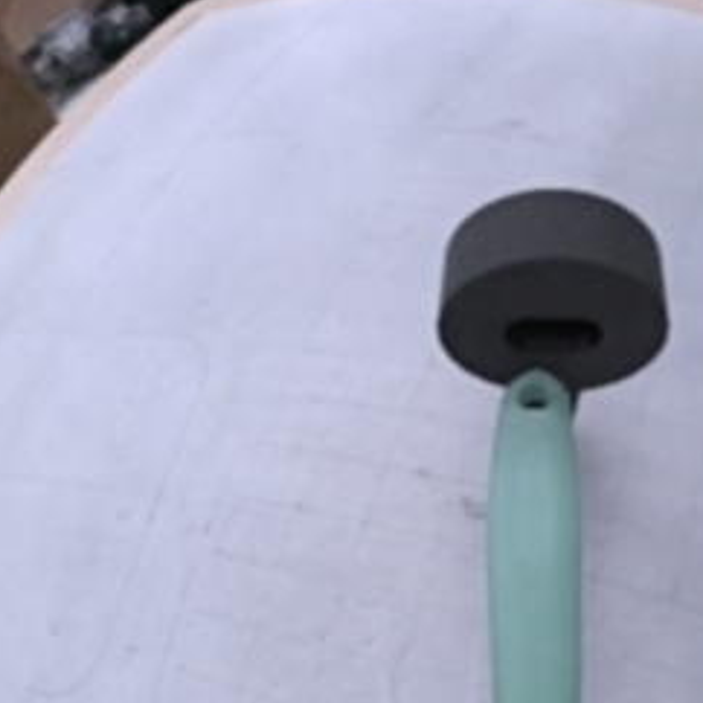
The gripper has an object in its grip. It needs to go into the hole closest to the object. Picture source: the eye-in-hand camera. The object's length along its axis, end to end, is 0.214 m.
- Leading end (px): [536, 377]
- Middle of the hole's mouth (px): [553, 335]
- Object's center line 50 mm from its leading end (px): [537, 588]
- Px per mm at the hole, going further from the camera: 2.9
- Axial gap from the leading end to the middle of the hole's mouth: 4.1 mm
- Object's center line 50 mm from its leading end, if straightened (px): [535, 598]
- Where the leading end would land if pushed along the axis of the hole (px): [536, 363]
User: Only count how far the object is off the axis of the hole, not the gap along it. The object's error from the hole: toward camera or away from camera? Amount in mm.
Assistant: Away from camera, 10.2 mm.
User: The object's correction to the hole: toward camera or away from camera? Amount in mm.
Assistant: Toward camera, 10.2 mm.
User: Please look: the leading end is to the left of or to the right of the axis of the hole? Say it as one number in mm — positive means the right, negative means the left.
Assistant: -3.5
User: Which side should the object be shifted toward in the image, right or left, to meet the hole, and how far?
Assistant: Right, 3.5 mm
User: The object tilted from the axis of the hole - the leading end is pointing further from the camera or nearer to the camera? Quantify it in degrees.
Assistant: Further, 7°
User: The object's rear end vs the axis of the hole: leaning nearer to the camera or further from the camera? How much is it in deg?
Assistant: Nearer, 7°
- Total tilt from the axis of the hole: 7°
